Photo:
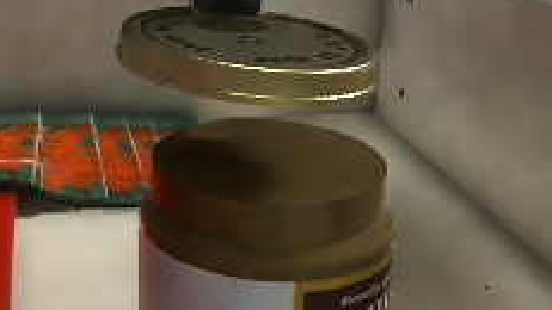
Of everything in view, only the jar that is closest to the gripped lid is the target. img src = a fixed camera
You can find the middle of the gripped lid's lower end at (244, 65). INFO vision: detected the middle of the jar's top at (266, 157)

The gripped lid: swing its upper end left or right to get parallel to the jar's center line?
Left

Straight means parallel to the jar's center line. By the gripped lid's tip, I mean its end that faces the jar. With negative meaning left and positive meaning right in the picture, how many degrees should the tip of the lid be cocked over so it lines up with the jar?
5°
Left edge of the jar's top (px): (151, 150)
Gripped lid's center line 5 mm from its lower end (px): (246, 48)
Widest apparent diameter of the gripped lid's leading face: 266 px
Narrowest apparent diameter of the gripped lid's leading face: 68 px
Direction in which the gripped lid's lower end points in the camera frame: [-0.07, 0.95, 0.29]
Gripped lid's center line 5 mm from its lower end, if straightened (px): (244, 48)
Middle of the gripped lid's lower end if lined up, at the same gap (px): (270, 66)
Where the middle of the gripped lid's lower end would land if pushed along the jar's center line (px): (240, 155)
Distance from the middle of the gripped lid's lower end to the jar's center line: 7.3 mm
